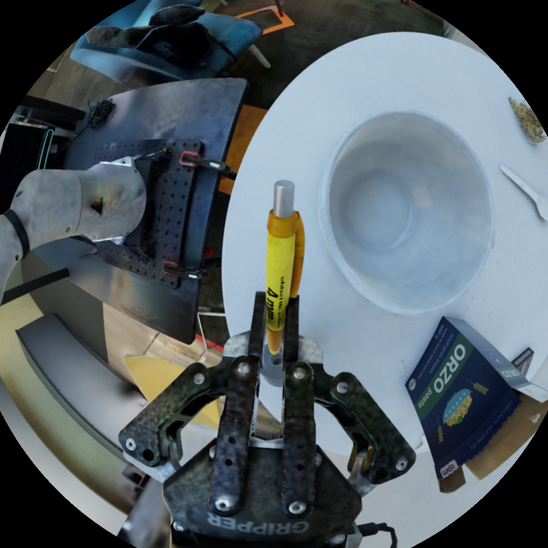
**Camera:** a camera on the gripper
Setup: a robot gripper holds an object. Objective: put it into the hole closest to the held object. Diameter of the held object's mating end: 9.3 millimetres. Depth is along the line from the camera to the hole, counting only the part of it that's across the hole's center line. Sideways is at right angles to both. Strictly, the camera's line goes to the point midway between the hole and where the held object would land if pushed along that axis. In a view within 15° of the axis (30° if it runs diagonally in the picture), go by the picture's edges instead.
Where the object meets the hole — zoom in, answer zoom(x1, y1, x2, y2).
zoom(230, 320, 330, 420)
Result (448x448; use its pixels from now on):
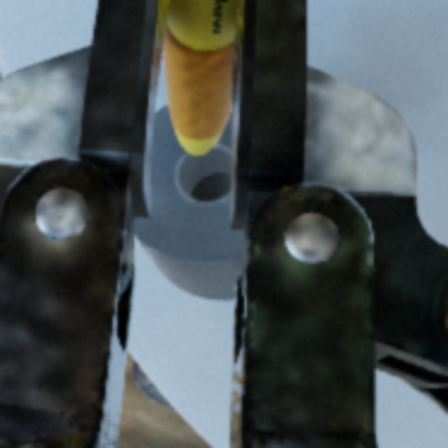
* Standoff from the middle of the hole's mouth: 10.4 mm
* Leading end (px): [197, 143]
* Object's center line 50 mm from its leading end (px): [204, 16]
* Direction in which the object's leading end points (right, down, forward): [-0.02, 0.67, 0.74]
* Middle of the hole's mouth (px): [208, 174]
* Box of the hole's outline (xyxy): [178, 147, 238, 201]
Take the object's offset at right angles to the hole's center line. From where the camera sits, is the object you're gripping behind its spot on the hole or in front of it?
Behind
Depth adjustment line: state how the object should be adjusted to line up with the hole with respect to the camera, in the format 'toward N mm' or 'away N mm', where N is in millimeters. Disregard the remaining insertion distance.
toward 1.7 mm
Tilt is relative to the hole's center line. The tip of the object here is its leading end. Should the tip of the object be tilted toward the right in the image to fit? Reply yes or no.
yes
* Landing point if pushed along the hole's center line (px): [206, 166]
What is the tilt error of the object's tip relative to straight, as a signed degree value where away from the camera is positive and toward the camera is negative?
+8.2°
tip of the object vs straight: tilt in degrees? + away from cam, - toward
+8.2°
